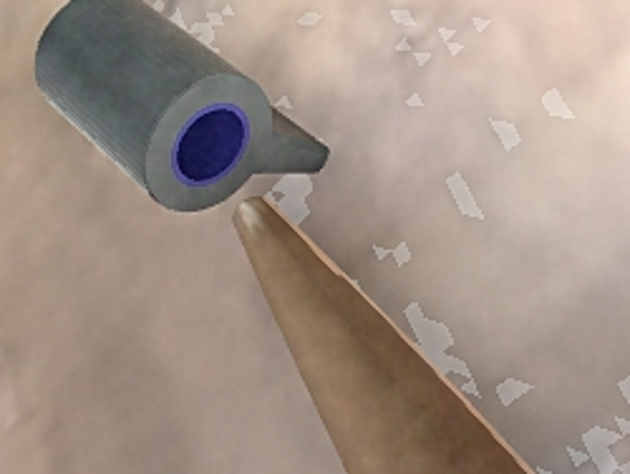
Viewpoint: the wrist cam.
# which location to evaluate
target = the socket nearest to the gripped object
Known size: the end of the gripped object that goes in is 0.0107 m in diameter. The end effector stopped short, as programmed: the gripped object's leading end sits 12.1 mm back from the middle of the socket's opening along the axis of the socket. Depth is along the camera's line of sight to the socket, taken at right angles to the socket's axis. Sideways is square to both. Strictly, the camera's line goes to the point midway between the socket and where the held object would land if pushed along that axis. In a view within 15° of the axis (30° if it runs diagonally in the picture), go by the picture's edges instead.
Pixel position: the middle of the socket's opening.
(210, 145)
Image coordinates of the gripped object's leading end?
(248, 207)
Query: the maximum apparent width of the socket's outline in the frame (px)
81
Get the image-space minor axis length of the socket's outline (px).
56
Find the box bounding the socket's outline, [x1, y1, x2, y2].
[177, 109, 243, 180]
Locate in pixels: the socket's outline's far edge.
(231, 163)
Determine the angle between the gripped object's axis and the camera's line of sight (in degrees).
51
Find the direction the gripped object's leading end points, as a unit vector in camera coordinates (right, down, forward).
[-0.45, -0.55, 0.70]
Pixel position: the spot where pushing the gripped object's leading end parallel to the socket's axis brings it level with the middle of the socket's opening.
(203, 169)
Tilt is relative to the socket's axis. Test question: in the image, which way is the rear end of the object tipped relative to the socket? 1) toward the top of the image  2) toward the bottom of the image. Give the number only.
2
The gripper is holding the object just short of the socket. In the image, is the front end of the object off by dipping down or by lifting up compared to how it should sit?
up
